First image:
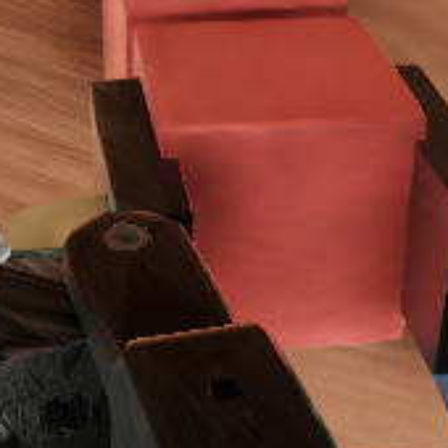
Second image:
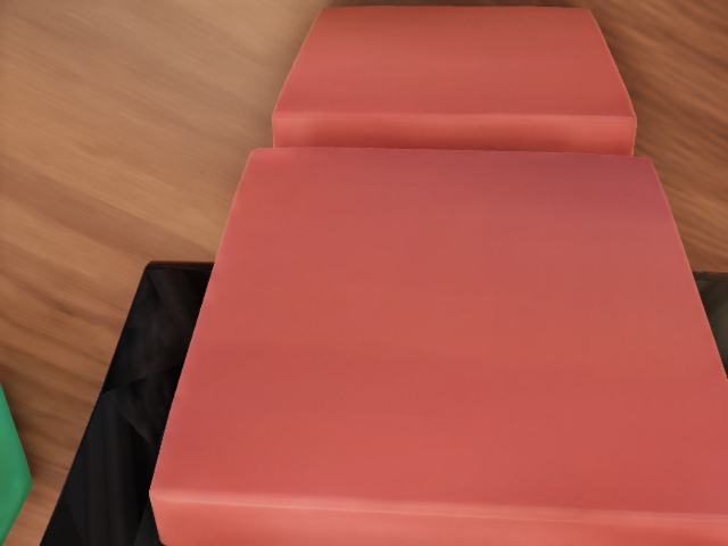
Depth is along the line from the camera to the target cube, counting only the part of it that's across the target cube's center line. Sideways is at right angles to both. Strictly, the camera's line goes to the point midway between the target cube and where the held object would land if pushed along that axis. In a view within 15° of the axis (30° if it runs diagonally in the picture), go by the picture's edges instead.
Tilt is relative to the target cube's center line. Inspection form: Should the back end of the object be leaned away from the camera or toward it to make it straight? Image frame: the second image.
The back end should be leaned 8.2° toward the camera.
